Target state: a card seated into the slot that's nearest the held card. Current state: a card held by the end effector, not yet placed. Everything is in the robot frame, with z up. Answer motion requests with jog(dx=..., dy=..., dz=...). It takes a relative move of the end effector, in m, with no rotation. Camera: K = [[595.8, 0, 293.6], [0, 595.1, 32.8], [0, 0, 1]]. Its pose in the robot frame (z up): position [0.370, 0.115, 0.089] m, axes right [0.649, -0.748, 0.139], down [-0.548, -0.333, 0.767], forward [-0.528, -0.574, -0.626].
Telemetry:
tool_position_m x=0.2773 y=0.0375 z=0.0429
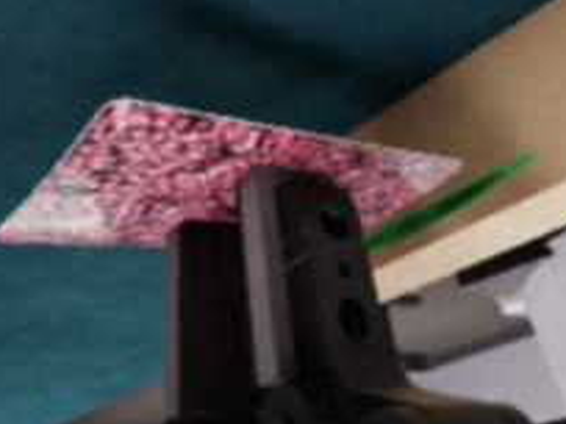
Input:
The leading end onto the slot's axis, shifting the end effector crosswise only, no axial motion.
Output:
jog(dx=0.0044, dy=0.0000, dz=0.0023)
